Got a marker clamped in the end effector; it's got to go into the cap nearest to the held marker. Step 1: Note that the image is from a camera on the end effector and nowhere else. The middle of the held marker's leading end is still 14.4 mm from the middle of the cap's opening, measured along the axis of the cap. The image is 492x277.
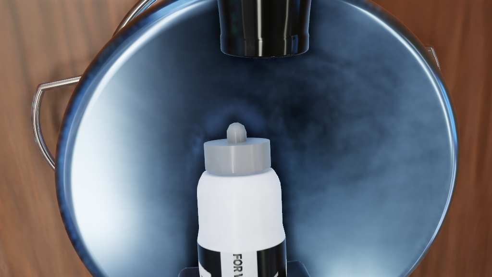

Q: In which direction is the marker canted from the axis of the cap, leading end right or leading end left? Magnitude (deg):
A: Left, 1.6 deg

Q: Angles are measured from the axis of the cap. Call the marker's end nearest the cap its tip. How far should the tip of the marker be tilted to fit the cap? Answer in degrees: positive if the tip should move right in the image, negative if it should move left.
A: +1.6°

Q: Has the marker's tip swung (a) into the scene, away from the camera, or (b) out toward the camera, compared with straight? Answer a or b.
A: a

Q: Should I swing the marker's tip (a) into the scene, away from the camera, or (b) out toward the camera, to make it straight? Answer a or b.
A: b

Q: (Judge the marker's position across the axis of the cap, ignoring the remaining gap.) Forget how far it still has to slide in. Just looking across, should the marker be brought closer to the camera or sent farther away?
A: closer

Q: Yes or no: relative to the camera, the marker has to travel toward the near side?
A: Yes

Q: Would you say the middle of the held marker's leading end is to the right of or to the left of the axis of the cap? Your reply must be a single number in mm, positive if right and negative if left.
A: -5.5

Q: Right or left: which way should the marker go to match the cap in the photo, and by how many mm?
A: Right, 5.5 mm
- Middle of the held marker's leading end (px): x=236, y=122
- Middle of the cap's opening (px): x=264, y=49
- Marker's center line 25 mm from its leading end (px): x=241, y=247
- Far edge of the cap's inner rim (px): x=263, y=43
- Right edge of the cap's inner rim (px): x=304, y=49
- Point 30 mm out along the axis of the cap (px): x=265, y=199
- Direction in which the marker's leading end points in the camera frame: [-0.05, -0.99, -0.11]
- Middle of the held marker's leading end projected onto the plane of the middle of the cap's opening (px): x=233, y=47
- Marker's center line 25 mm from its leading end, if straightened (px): x=239, y=233
